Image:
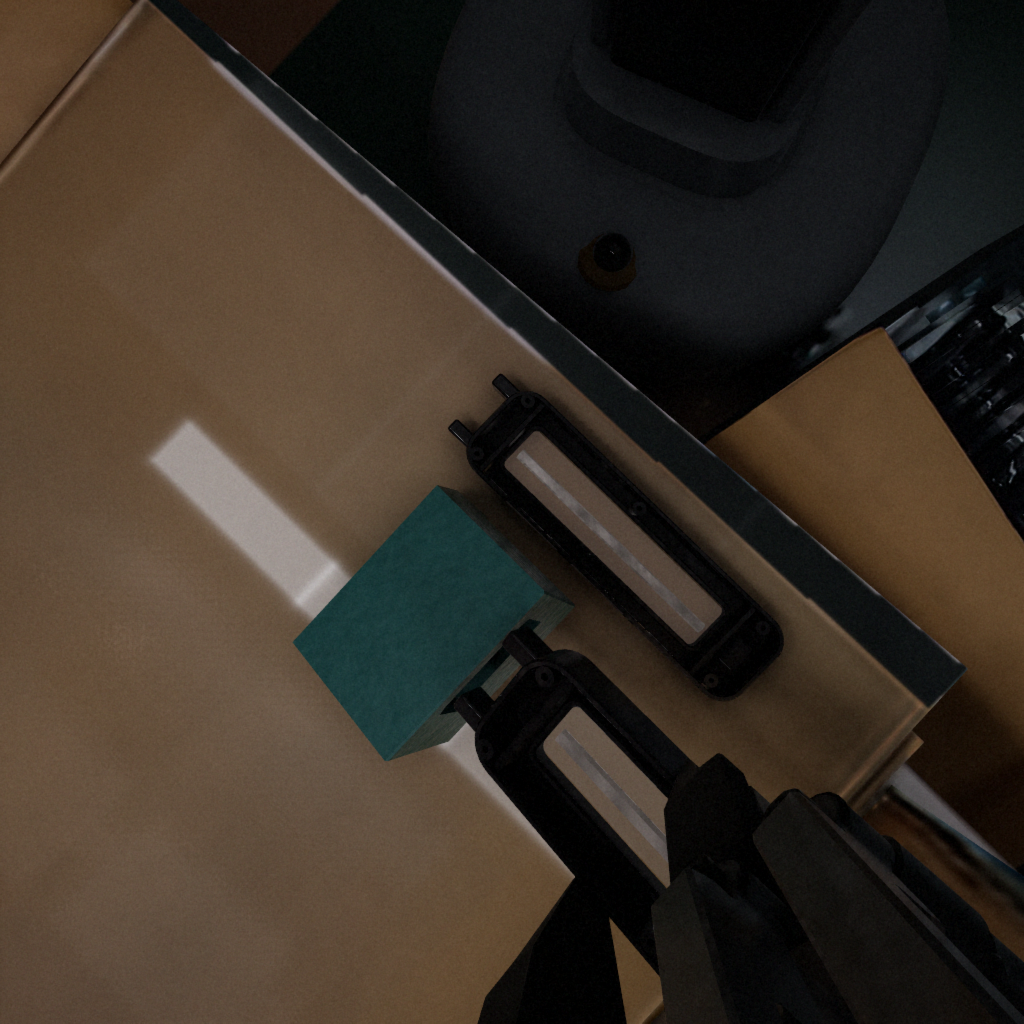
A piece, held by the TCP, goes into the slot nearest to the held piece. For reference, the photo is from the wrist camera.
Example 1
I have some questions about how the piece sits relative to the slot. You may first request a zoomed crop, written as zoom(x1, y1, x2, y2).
zoom(330, 500, 780, 950)
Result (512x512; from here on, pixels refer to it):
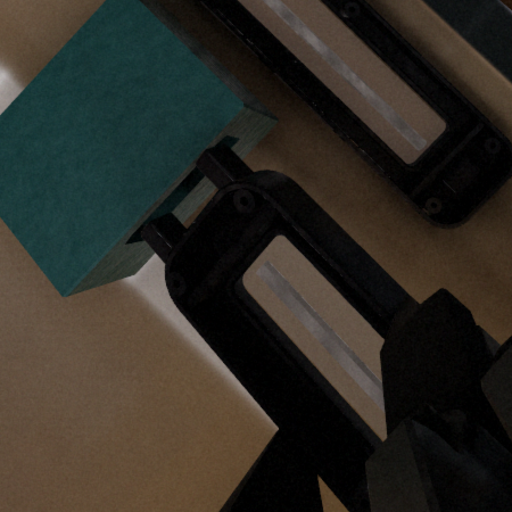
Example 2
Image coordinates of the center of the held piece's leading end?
(181, 187)
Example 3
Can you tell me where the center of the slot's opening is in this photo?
(183, 189)
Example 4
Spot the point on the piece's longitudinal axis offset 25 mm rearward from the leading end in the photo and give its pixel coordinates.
(269, 283)
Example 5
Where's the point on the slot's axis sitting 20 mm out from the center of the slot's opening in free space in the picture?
(246, 258)
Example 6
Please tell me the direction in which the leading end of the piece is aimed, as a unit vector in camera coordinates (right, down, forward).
[-0.68, -0.63, 0.38]
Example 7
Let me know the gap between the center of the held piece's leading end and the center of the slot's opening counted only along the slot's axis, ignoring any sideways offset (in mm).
2.6 mm
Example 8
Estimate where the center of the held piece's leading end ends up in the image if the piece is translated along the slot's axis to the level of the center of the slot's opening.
(172, 178)
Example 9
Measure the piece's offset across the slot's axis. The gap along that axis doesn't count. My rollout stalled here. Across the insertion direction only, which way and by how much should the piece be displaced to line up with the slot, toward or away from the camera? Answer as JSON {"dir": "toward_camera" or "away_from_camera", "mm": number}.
{"dir": "away_from_camera", "mm": 14.8}
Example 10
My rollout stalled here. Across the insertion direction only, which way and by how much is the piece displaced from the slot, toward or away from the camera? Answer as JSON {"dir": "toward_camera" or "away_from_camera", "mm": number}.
{"dir": "toward_camera", "mm": 14.8}
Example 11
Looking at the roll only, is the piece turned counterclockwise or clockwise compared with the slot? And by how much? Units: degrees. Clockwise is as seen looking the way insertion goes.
counterclockwise, 17°
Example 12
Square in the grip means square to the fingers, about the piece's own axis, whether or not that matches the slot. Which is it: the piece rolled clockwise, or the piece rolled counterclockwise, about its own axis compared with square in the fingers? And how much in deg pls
counterclockwise, 11°
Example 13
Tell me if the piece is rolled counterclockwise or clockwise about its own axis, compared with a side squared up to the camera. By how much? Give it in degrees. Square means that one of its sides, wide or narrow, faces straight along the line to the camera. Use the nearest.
counterclockwise, 30°
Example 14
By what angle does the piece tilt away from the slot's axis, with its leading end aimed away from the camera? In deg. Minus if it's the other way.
1
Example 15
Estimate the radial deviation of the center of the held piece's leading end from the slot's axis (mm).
14.8 mm
